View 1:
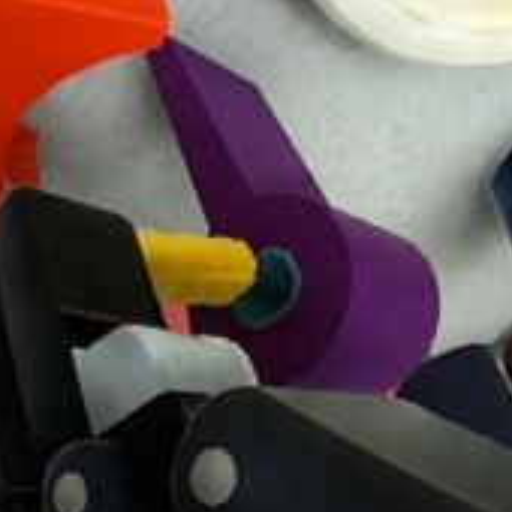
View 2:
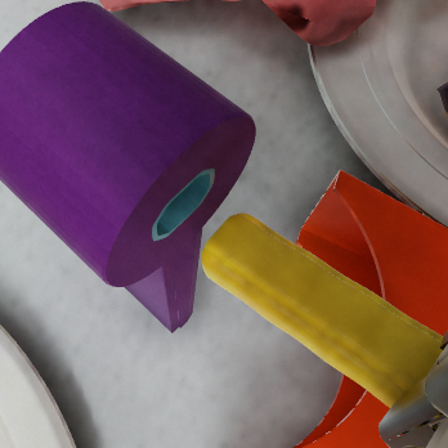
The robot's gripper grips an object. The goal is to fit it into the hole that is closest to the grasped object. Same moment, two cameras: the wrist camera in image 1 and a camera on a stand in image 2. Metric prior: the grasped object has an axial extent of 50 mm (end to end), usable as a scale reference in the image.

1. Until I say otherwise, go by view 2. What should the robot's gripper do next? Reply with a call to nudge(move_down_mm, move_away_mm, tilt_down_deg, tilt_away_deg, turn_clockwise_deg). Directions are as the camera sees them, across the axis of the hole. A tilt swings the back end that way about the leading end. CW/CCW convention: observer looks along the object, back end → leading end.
nudge(-0.6, -2.2, 6, 7, 0)

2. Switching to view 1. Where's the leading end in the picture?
[233, 272]

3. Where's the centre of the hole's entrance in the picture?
[264, 288]

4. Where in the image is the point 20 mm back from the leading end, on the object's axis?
[162, 268]

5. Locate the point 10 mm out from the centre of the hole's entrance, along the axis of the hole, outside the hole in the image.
[232, 279]

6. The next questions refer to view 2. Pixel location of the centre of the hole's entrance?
[183, 205]

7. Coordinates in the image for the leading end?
[217, 238]

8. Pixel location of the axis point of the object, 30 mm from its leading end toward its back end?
[373, 343]

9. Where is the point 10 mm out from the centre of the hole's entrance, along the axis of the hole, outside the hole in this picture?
[226, 241]

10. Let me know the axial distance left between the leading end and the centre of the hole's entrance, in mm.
8.0 mm

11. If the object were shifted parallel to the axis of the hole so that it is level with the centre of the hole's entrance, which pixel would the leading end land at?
[184, 209]

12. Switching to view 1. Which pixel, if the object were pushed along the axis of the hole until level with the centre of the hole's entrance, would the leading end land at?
[259, 279]
